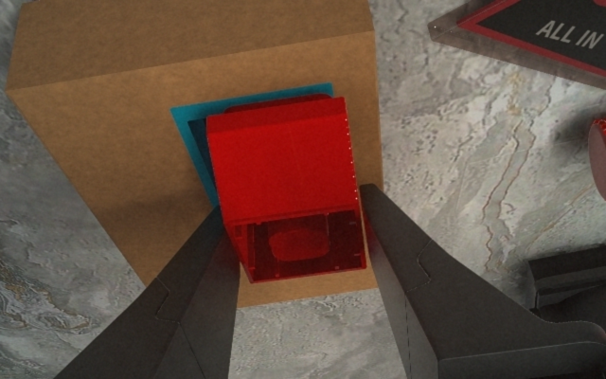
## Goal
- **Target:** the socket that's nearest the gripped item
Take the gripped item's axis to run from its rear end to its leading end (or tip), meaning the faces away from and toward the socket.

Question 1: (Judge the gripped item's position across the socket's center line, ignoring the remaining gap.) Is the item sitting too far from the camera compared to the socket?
No
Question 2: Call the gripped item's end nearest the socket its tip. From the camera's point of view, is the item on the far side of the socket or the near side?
The near side
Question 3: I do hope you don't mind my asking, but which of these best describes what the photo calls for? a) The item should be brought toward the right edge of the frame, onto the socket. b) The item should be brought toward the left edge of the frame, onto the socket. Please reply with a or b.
b
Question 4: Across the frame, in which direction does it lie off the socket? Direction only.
right
